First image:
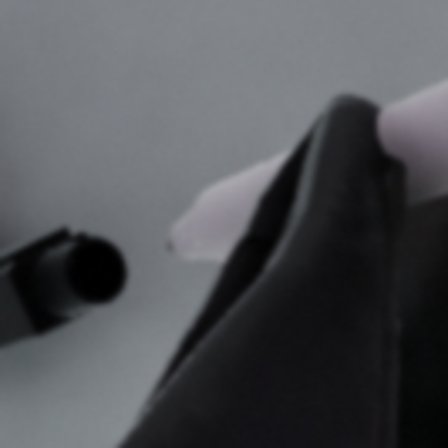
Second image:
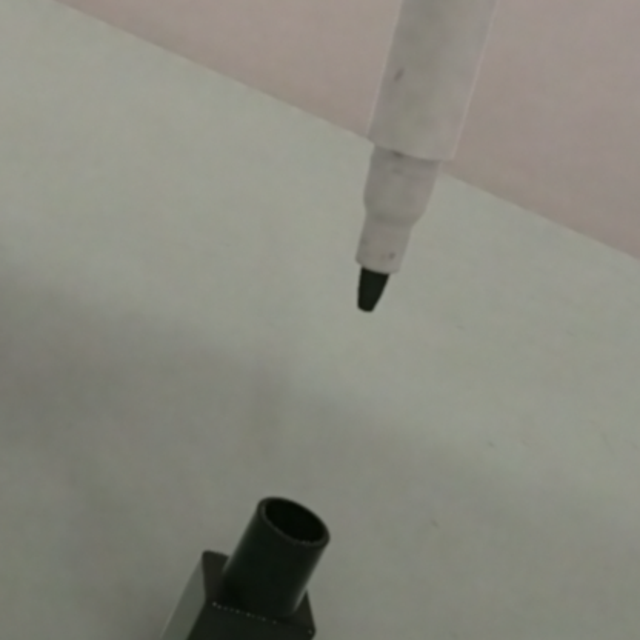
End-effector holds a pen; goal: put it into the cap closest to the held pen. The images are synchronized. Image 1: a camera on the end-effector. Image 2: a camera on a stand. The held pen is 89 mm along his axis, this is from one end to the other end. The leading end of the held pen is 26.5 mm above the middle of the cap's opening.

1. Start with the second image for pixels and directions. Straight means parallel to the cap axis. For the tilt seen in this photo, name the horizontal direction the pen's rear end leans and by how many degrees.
Left, 10.4°
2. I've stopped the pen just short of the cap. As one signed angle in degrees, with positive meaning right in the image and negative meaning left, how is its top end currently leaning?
-10.4°
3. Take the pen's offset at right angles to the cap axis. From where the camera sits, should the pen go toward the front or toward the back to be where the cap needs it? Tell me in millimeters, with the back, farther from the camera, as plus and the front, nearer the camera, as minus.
+1 mm
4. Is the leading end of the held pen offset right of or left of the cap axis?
Left
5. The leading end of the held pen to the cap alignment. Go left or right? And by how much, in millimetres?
3 mm right
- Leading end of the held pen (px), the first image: (174, 244)
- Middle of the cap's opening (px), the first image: (96, 270)
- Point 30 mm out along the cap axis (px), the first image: (211, 228)
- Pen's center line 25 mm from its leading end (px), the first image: (250, 214)
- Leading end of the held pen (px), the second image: (364, 310)
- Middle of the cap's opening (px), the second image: (294, 521)
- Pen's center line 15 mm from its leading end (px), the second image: (401, 176)
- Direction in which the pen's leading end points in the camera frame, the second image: [-0.22, 0.93, 0.31]
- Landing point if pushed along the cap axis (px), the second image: (265, 511)
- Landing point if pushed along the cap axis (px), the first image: (75, 280)
